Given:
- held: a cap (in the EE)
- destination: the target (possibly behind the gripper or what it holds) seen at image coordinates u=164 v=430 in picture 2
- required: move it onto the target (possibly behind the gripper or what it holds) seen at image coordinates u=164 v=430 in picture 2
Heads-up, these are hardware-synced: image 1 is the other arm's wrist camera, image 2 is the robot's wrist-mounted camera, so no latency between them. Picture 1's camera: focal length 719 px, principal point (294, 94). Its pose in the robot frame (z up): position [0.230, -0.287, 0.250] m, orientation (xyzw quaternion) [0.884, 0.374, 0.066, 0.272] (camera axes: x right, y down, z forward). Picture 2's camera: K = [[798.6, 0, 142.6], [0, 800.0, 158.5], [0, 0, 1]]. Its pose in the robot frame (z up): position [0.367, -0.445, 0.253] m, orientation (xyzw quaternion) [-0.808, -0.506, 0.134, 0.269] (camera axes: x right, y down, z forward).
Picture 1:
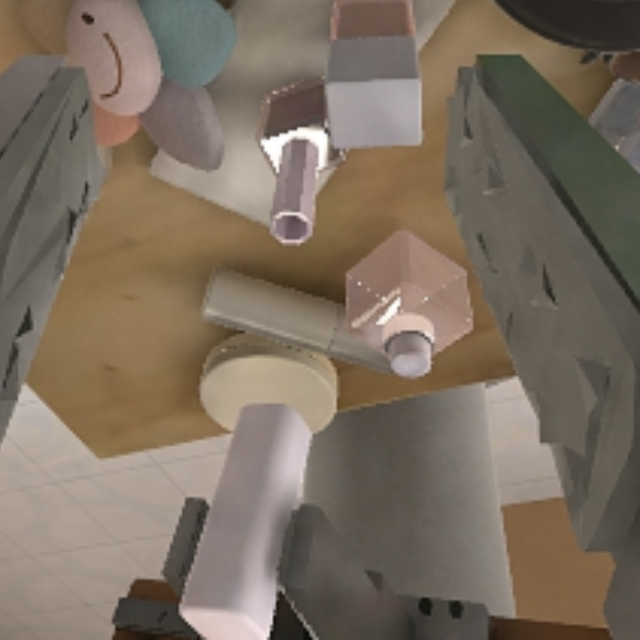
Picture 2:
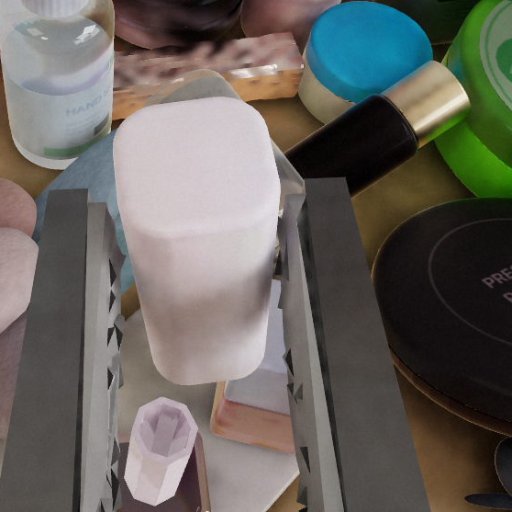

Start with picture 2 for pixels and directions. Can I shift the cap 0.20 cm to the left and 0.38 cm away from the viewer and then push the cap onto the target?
Not yet. Tilt the cap's tail end 8 deg to the right and 3 deg away from the viewer, pivoting on its leading end. Then make that move, and guide it straight on.

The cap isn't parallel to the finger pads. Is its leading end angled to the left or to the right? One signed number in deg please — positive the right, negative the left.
0
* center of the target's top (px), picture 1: (291, 228)
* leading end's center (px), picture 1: (275, 422)
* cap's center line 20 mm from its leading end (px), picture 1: (253, 506)
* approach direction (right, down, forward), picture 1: [0.09, -0.53, 0.84]
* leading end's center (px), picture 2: (205, 328)
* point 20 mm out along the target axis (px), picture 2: (172, 399)
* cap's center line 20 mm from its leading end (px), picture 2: (200, 265)
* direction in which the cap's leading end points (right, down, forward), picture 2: [0.09, 0.56, 0.82]
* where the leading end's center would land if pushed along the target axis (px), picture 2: (168, 450)
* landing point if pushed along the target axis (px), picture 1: (297, 237)

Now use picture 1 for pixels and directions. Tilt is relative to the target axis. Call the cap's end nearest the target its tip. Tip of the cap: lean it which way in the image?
Left

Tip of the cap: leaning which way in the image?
Right
